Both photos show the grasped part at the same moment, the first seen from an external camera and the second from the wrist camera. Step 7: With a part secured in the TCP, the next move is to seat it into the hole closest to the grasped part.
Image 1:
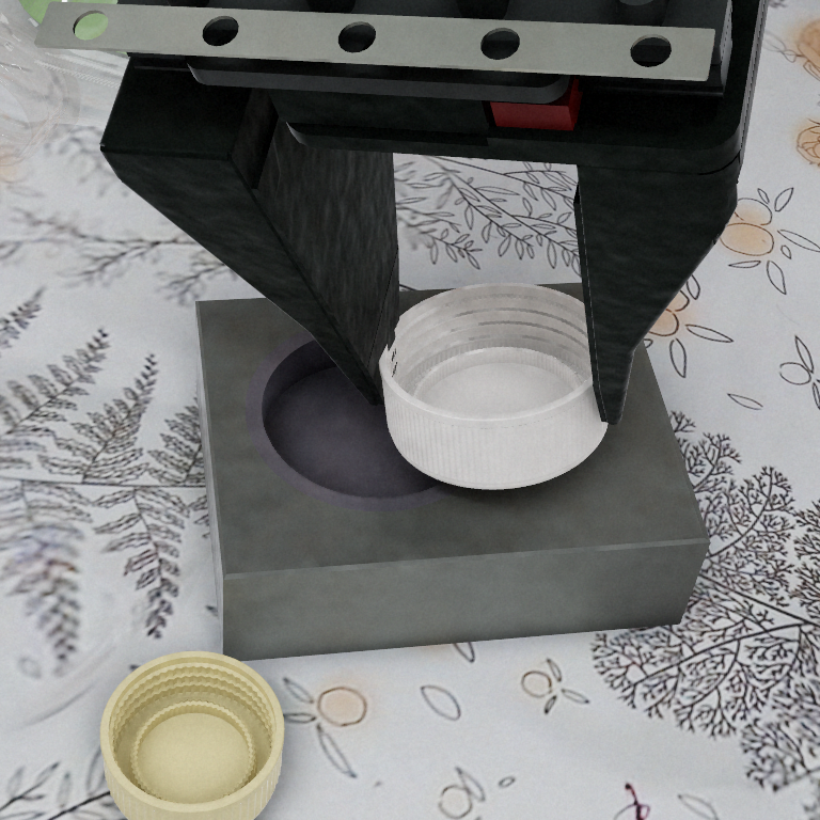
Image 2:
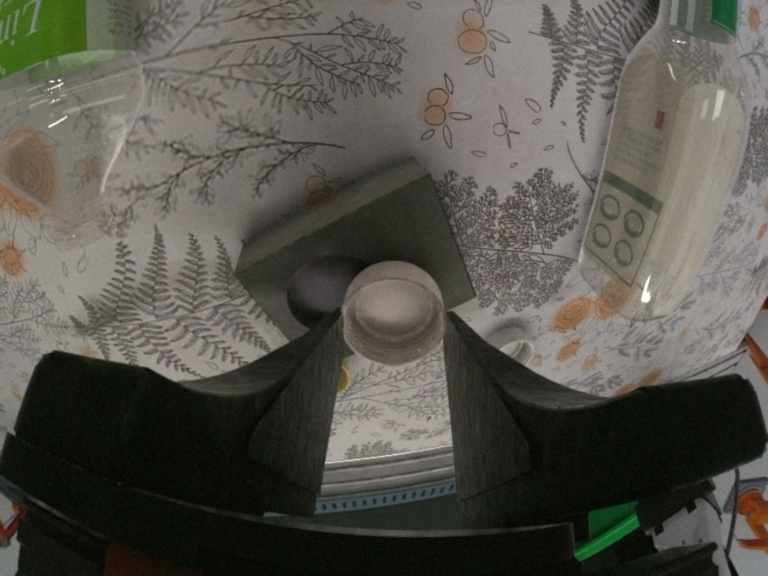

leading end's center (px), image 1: (499, 421)
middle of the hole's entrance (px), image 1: (372, 410)
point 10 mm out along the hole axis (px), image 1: (376, 374)
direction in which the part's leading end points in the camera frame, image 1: [0.09, 0.78, 0.61]
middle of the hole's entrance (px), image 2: (335, 297)
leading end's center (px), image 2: (393, 303)
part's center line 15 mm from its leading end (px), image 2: (393, 323)
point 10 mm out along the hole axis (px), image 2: (337, 311)
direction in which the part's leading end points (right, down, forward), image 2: [0.04, -0.45, 0.89]
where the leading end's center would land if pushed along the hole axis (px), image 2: (390, 293)
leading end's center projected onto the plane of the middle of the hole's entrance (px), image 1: (493, 447)

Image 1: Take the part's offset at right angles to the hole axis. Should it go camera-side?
No.

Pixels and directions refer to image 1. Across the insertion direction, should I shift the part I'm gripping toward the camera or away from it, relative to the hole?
I should shift it away from the camera.

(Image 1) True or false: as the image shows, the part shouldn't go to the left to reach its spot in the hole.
False

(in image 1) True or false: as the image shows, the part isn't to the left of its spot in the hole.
True

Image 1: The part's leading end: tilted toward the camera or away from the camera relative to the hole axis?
toward

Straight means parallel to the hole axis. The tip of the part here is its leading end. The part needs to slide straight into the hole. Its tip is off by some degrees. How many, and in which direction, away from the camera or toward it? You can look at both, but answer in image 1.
10 degrees, toward the camera.

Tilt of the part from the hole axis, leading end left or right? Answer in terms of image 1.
right

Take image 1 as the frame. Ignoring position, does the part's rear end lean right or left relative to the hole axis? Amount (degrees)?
left, 11°

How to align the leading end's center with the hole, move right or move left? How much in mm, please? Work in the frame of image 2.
left, 23 mm

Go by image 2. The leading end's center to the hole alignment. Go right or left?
left
